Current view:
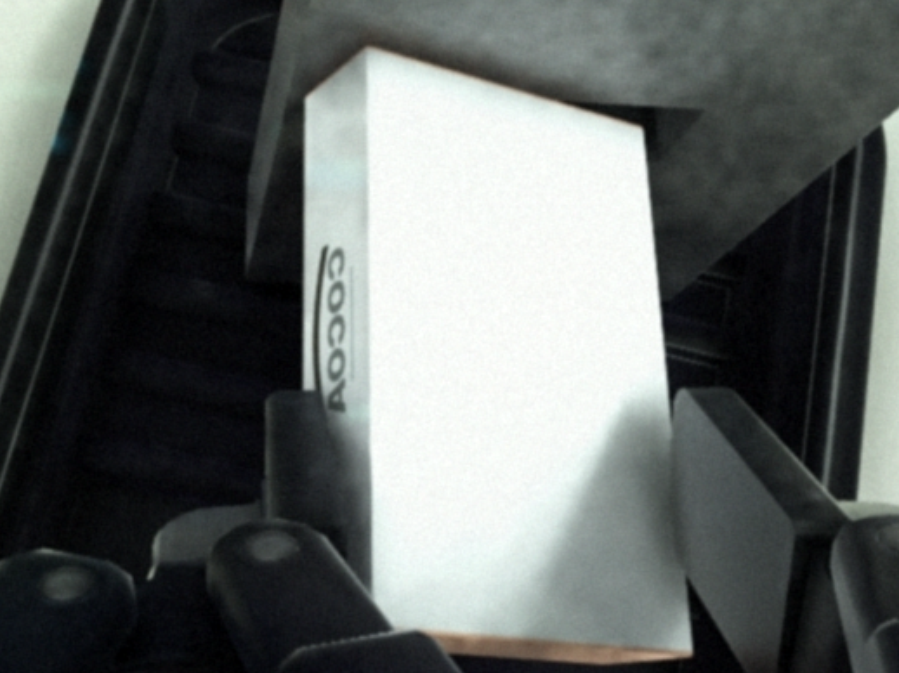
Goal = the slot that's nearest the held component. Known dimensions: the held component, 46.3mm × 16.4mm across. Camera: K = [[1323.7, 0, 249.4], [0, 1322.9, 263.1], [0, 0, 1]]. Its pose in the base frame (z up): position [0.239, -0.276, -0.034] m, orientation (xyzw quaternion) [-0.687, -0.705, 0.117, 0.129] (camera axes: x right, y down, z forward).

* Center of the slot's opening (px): (521, 128)
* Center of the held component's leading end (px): (476, 111)
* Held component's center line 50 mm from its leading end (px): (492, 464)
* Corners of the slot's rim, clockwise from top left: (368, 89), (707, 109), (659, 162), (349, 145)
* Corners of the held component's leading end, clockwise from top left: (303, 96), (366, 43), (643, 125), (567, 168)
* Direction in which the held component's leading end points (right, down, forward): [0.02, -0.93, 0.36]
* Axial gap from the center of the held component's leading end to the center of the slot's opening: 1 mm
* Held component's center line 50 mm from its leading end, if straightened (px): (490, 465)
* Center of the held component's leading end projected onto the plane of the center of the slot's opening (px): (476, 102)
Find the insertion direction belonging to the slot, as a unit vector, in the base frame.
[-1.00, 0.00, 0.00]
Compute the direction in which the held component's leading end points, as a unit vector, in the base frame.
[-1.00, 0.00, -0.02]
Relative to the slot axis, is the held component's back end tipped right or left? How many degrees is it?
0°
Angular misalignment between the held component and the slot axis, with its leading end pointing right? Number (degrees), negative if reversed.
0
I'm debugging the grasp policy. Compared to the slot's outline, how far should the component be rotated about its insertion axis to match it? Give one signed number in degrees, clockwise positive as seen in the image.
-23°
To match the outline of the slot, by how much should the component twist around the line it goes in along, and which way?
Anticlockwise, 23°.
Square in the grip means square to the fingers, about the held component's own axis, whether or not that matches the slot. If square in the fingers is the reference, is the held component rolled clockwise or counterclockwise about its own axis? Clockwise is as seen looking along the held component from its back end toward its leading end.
Clockwise
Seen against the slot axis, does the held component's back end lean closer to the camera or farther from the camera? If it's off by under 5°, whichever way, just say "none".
none
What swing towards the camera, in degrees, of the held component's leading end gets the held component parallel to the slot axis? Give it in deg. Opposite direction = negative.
1
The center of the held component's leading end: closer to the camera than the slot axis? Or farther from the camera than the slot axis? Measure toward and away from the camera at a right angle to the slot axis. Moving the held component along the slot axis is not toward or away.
Closer
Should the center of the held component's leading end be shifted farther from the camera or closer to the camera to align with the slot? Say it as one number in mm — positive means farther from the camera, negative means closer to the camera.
9
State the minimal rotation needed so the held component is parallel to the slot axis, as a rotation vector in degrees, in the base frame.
[0, 1, 0]
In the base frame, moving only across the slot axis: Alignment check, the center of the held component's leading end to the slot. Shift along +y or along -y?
+y
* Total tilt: 1°
